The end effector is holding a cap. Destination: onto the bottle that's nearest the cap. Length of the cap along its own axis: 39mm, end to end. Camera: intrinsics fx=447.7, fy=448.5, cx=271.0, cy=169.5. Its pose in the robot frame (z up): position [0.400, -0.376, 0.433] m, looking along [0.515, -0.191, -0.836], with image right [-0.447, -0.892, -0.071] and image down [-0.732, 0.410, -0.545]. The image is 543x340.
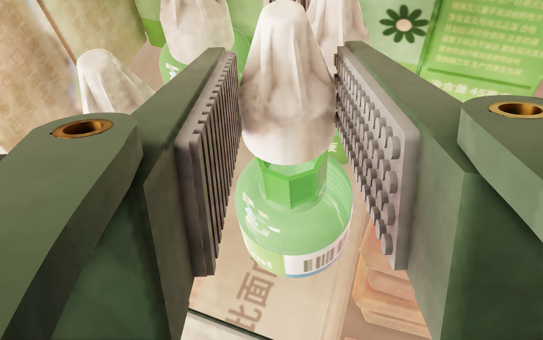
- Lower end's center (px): (288, 129)
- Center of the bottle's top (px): (290, 149)
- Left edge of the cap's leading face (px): (242, 132)
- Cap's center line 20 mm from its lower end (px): (286, 76)
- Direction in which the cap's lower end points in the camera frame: [0.06, 0.61, 0.79]
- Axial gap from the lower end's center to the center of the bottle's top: 2 mm
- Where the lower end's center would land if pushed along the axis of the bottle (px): (288, 134)
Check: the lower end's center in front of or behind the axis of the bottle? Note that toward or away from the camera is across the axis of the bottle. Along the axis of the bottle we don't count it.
Behind
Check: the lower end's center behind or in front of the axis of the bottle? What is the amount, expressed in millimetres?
5 mm behind
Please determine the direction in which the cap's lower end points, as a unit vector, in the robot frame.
[-0.07, 0.04, -1.00]
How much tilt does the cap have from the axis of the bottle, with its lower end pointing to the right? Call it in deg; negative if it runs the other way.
-1
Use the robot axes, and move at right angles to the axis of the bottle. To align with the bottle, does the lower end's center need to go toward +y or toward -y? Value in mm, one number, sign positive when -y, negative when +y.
-2
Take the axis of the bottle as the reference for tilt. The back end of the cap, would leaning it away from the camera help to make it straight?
No
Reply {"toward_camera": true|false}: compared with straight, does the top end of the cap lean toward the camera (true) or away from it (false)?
{"toward_camera": false}
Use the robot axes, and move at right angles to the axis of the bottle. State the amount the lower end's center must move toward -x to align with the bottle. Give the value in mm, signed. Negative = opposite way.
5
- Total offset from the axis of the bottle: 5 mm
